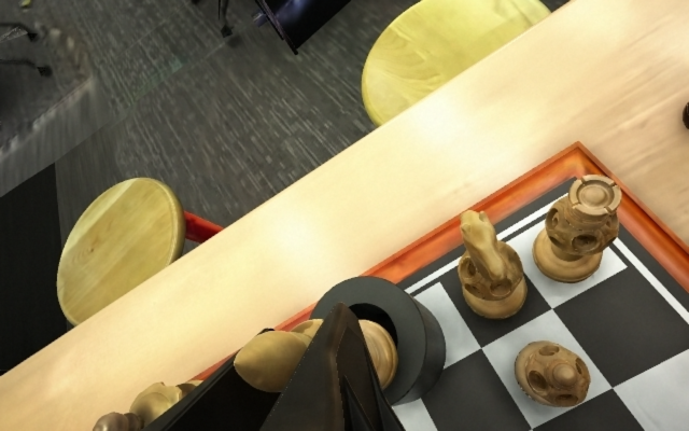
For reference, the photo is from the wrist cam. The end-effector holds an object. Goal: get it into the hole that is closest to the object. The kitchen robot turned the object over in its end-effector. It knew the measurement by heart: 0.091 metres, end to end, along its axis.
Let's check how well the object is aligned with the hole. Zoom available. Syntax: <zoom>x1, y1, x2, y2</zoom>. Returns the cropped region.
<zoom>180, 151, 460, 431</zoom>
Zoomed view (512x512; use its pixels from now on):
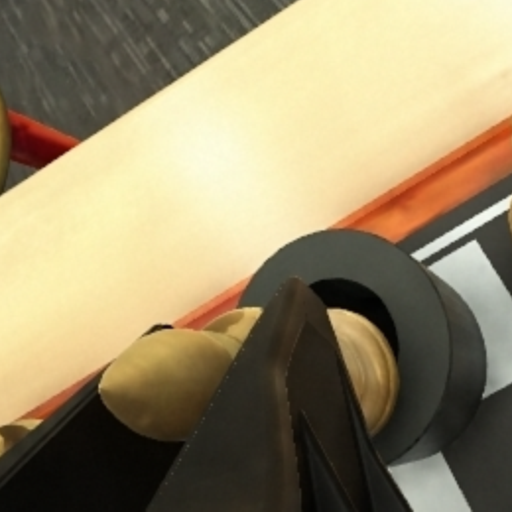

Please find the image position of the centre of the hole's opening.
(333, 345)

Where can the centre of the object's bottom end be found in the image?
(334, 376)

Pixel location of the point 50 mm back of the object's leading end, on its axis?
(241, 385)

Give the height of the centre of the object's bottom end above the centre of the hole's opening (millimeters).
3 mm

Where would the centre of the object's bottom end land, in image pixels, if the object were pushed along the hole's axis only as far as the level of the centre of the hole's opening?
(338, 377)

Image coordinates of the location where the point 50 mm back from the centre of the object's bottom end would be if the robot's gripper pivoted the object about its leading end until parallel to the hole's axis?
(237, 364)

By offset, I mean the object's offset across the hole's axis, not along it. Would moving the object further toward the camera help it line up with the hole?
No

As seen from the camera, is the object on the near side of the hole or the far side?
near

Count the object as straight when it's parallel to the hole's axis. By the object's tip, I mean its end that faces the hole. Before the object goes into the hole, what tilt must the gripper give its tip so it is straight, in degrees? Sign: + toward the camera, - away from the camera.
+2°

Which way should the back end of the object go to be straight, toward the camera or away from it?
Away from the camera, by 2°.

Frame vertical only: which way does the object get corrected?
Toward the top

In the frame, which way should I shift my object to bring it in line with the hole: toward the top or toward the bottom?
top

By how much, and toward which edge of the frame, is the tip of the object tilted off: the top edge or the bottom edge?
4° toward the top edge

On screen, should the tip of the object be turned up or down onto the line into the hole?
down
